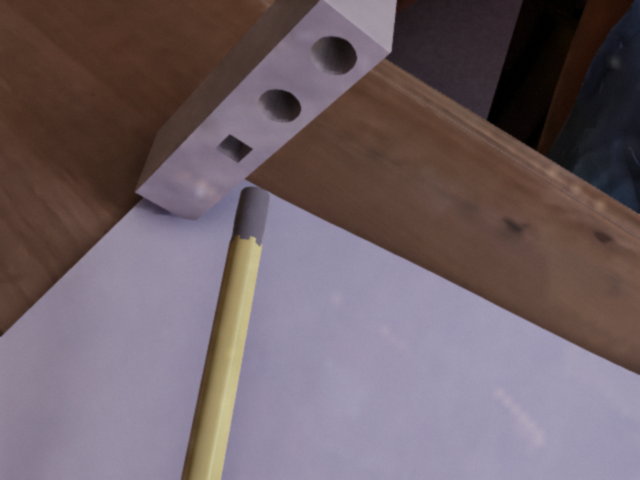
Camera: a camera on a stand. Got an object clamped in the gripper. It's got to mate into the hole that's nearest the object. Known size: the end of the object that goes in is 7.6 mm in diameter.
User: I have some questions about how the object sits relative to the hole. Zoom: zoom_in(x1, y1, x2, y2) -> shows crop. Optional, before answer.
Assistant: zoom_in(100, 0, 400, 300)
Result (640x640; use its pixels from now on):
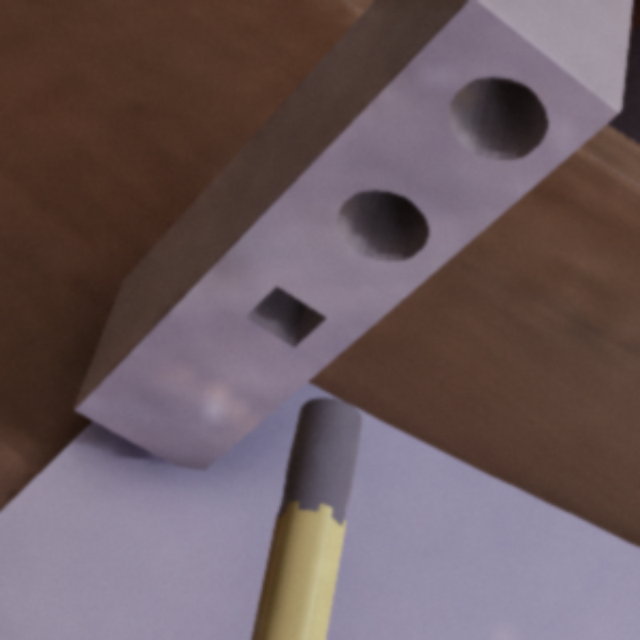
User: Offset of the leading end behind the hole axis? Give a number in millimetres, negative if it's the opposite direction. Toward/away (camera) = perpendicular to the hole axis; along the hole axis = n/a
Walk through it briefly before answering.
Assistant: Leading end at (331, 412), hole at (383, 226)
Gap along the axis ≈ 34.8 mm
Pushed straight in, it lands at (381, 210)
Its miss has a component of 15.1 px toward the viewer
Scale that way ≈ 5.83 px/mm
Offset = 15.1 / 5.83 = 2.6 mm
=> -2.6
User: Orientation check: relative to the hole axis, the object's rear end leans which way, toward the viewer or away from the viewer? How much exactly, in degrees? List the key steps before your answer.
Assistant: If it were straight, the object would be seen about 50° from end-on
It's seen about 56° from end-on
Its rear end leans 56 - 50 = 6° away from the viewer, so its leading end points toward the viewer
=> 6 deg away
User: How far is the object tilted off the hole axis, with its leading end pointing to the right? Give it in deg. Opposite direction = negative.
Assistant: -3
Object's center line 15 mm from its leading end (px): (310, 525)
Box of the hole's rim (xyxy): [336, 190, 429, 261]
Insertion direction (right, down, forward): [0.13, -0.78, 0.61]
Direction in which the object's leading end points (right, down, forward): [0.11, -0.85, 0.52]
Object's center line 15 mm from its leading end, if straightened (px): (306, 516)
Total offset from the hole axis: 2.7 mm
